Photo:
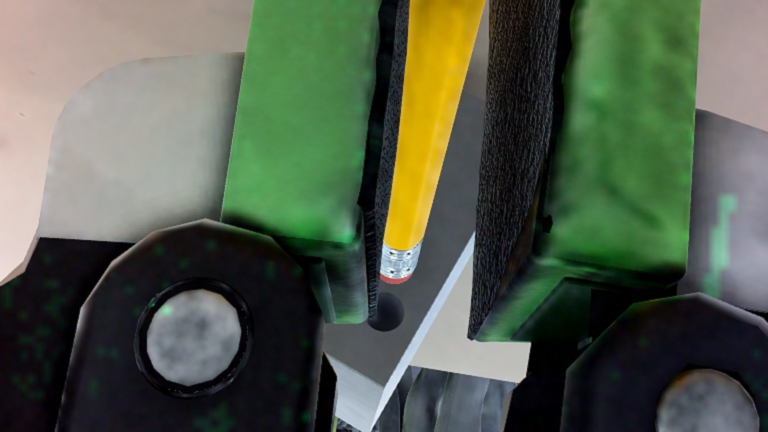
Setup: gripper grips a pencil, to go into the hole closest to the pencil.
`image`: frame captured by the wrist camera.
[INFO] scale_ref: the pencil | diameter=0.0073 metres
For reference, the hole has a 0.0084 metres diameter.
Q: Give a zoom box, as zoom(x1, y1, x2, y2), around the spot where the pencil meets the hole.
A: zoom(270, 170, 480, 380)
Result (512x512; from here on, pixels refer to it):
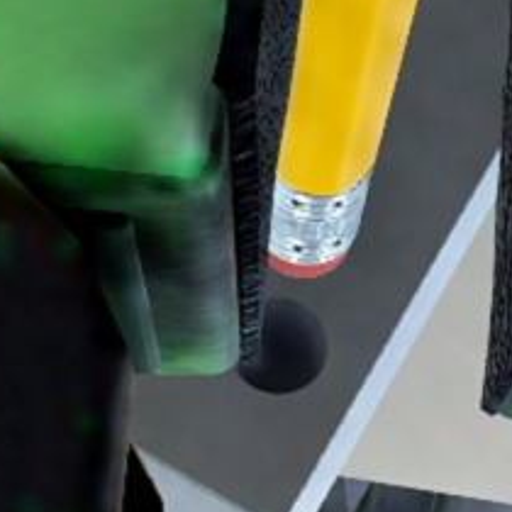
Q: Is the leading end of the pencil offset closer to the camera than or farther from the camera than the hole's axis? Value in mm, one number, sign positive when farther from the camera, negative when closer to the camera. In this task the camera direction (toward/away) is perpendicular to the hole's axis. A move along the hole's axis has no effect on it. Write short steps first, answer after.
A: Leading end at x=302, y=237, hole at x=277, y=345
Gap along the axis ≈ 30.9 mm
Pushed straight in, it lands at x=270, y=367
Its miss has a component of 23.3 px closer to the camera
Scale that way ≈ 11.4 px/mm
Offset = 23.3 / 11.4 = 2.0 mm
=> -2.0
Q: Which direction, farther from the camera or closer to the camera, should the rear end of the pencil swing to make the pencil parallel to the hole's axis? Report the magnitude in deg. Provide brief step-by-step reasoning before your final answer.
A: If it were straight, the pencil would be seen about 21° from end-on
It's seen about 21° from end-on
Its rear end leans 21 - 21 = 0°
=> 0°
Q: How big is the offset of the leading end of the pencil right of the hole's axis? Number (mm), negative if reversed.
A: -0.1
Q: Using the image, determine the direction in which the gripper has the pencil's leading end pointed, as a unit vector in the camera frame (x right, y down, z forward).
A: [-0.06, 0.41, 0.91]
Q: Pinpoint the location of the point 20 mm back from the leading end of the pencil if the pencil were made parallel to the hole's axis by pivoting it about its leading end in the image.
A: x=330, y=122
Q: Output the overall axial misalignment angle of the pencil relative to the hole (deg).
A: 1
